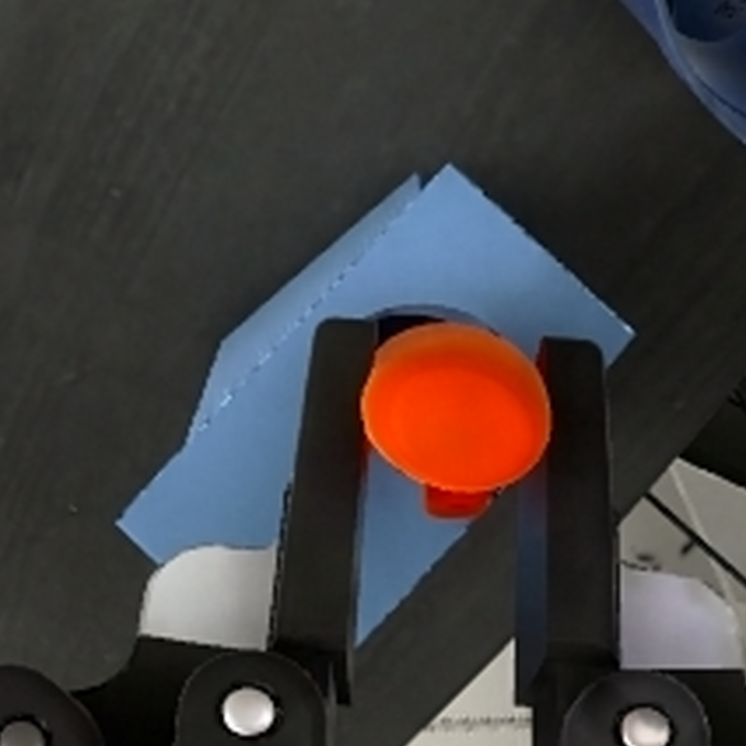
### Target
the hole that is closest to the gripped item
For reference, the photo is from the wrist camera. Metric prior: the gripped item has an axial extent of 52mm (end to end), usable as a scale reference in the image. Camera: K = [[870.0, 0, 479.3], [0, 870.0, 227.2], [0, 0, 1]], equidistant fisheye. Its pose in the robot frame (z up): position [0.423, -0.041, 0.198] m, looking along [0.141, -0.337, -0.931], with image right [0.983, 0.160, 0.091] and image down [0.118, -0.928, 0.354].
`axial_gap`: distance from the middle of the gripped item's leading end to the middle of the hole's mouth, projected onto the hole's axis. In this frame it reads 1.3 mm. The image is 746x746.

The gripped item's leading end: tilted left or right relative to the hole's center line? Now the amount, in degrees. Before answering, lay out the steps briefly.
Leading end at (443, 385)
50 mm back along its center line: (463, 433)
If it were straight, that would be at (510, 398)
The difference has a component of 46.2 px left
At about 11.15 px/mm, that's 46.2 / 11.15 = 4.1 mm
Its rear end leans asin(4.1 / 50) = 5° that way, so its leading end points right
Answer: 5° right
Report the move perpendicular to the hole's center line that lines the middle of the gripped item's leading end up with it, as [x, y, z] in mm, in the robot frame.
[-3.3, 0.4, -0.2]
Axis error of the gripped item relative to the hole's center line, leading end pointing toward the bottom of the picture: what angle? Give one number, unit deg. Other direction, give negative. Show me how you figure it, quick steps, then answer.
Leading end at (443, 385)
50 mm back along its center line: (463, 433)
If it were straight, that would be at (510, 398)
The difference has a component of 33.7 px toward the bottom of the picture
At about 11.2 px/mm, that's 33.7 / 11.2 = 3.0 mm
Its rear end leans asin(3.0 / 50) = 3° that way, so its leading end points toward the top of the picture
Answer: -3
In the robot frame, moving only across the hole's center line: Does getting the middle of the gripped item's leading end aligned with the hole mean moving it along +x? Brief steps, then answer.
Move right ≈ -3.2 mm, along [1.00, 0.08, -0.05]
Move toward the bottom of the picture ≈ -0.8 mm, along [0.09, -0.86, 0.50]
x: -3.2 × 1.0 + -0.8 × 0.09 = -3.3 mm
Answer: No
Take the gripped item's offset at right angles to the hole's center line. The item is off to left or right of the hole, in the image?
Right
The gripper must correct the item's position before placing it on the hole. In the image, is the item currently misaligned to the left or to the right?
To the right
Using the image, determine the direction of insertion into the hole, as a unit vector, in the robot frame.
[0.00, -0.50, -0.87]
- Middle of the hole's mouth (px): (420, 380)
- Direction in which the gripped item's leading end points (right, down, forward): [-0.08, 0.10, 0.99]
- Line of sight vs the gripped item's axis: 5°
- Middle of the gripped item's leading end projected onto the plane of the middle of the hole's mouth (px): (442, 385)
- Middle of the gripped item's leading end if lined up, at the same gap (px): (421, 380)
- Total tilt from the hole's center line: 6°
